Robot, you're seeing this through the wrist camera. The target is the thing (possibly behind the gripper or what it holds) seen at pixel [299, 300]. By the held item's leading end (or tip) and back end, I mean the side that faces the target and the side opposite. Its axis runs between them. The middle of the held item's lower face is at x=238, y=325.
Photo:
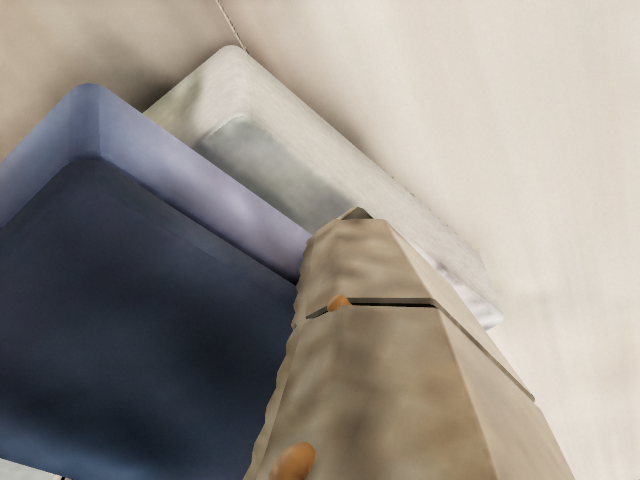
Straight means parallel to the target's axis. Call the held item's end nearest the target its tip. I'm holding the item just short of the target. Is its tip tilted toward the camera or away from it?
Away from the camera.

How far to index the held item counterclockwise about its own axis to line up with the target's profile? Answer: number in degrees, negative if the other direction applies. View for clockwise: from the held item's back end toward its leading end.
-1

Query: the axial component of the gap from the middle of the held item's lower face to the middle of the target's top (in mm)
10.8

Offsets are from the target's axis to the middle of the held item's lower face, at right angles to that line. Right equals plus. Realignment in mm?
15.1 mm

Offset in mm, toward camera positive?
9.1 mm

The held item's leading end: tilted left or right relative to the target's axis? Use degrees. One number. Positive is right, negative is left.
-4

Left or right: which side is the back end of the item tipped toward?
Right

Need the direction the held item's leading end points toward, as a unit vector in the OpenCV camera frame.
[-0.23, -0.67, 0.71]
